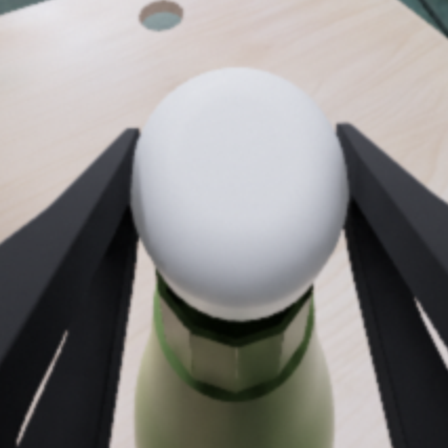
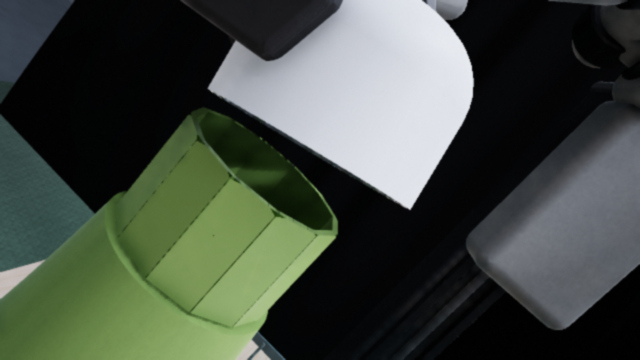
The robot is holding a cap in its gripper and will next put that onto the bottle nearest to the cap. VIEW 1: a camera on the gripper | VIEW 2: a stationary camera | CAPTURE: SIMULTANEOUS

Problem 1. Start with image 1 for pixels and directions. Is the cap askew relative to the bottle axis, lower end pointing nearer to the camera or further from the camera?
further
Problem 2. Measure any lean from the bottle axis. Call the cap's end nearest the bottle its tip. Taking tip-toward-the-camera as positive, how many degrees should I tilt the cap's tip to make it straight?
15 degrees
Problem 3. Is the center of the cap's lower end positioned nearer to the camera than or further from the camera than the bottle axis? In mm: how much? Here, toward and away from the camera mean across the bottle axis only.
5 mm further
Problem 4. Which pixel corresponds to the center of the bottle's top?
(234, 245)
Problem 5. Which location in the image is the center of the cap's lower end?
(238, 200)
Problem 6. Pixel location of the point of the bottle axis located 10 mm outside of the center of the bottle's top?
(235, 221)
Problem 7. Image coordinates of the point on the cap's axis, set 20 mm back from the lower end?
(239, 172)
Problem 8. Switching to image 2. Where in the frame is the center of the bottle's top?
(269, 170)
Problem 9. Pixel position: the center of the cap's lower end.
(309, 151)
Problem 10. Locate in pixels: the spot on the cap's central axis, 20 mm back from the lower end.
(362, 59)
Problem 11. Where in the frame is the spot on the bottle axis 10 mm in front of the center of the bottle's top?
(301, 132)
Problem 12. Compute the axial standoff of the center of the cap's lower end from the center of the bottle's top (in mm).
9
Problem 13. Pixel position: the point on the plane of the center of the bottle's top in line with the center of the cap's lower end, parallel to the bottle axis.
(279, 185)
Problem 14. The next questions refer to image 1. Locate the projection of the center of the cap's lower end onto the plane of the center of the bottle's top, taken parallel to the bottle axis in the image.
(237, 221)
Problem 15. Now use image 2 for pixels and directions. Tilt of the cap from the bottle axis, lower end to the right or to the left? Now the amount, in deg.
11° right
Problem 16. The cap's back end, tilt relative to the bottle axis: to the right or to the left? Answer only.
left
